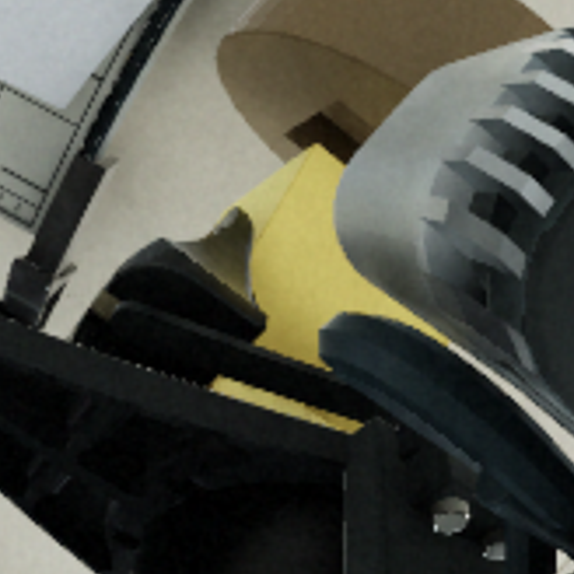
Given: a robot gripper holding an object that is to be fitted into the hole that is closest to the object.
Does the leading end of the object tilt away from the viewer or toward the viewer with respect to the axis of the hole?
away
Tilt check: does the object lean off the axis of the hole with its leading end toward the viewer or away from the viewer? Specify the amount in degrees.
20° away
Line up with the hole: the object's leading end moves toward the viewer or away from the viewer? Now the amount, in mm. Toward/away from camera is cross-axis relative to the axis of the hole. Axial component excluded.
Unclear from this view: somewhere between 6.0 mm toward and 10.0 mm away. I'd look again from closer, or from another side.
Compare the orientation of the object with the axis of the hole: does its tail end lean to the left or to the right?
right
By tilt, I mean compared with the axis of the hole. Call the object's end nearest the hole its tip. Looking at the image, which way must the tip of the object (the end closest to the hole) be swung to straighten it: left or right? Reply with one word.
right
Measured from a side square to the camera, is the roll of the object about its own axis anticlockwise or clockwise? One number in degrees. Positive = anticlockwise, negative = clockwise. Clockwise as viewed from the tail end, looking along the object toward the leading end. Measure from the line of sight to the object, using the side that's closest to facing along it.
-22
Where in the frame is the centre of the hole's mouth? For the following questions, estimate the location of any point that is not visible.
[382, 181]
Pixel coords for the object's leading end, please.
[341, 240]
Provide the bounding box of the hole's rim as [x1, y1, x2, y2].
[283, 99, 501, 241]
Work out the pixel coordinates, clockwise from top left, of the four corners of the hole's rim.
[283, 134], [339, 99], [501, 241], [412, 241]
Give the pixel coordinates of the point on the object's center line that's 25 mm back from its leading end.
[308, 307]
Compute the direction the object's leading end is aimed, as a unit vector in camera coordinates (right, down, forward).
[0.41, -0.79, 0.46]
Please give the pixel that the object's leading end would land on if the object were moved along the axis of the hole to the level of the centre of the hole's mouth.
[382, 182]
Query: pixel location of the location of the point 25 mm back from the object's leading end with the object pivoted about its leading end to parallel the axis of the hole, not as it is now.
[294, 306]
